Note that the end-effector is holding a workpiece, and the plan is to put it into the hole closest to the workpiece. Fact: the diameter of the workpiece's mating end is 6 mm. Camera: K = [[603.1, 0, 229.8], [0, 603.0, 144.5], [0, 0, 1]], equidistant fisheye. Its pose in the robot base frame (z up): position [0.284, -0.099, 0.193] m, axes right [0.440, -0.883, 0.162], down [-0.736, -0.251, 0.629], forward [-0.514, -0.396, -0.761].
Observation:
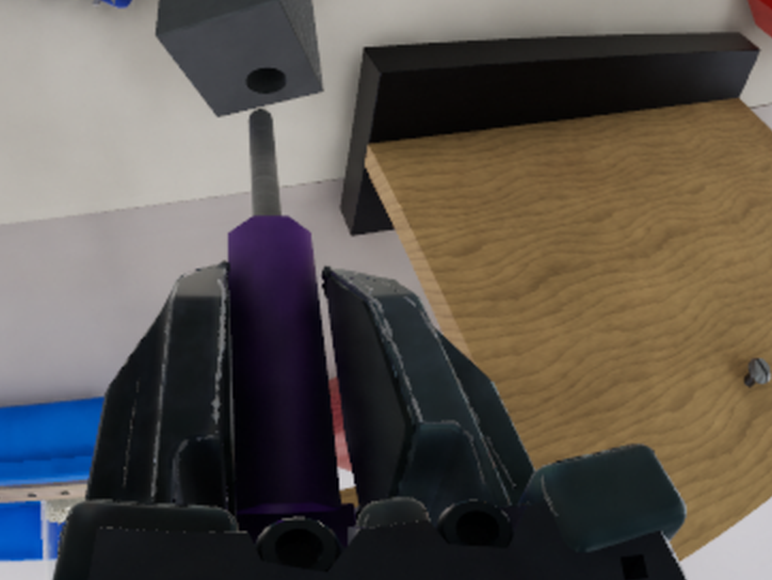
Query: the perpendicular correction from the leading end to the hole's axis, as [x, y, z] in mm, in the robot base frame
[1.0, -1.7, 0.4]
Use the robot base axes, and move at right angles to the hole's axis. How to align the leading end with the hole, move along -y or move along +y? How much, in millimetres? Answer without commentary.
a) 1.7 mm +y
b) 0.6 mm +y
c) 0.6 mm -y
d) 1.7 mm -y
d
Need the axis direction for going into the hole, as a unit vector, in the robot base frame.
[0.34, 0.00, -0.94]
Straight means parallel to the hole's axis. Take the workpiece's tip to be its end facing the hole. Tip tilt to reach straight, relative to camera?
18° toward the camera.
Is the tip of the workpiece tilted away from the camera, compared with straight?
Yes
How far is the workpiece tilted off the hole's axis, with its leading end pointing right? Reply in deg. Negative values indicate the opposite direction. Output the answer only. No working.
-1
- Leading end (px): (260, 113)
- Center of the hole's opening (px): (266, 80)
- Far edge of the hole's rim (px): (266, 93)
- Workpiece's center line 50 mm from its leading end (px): (270, 275)
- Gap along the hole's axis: 10.2 mm
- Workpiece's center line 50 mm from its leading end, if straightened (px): (266, 310)
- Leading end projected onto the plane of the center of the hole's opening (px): (258, 81)
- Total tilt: 18°
